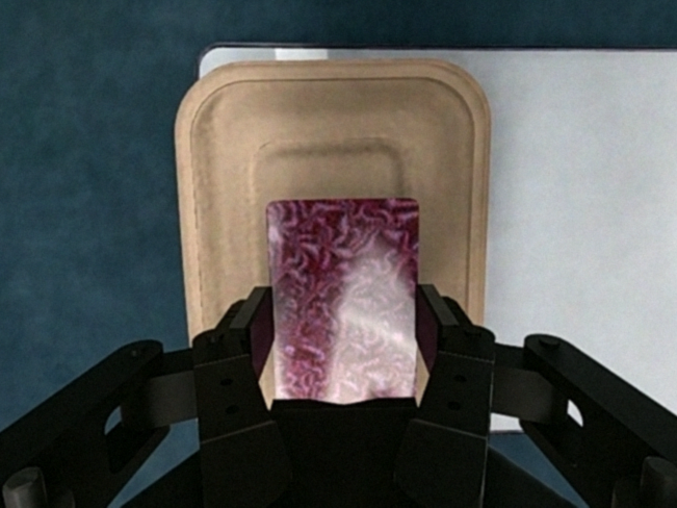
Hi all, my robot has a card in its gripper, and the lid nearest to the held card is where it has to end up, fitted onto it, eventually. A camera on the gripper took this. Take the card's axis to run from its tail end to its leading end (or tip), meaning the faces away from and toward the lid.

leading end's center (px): [348, 308]
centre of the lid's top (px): [333, 286]
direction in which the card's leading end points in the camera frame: [-0.01, -0.18, 0.98]
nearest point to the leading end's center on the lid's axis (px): [332, 306]
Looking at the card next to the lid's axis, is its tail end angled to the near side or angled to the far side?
far side
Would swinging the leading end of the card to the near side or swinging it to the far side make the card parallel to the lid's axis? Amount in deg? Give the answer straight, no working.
2° to the far side
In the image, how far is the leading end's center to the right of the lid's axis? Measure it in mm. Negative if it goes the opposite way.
6.2
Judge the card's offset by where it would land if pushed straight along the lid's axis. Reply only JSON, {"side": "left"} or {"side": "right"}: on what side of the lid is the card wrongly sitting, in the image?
{"side": "right"}
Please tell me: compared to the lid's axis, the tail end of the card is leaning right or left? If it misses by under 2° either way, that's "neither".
neither
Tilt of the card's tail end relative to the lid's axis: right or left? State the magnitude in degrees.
0°
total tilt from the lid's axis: 2°
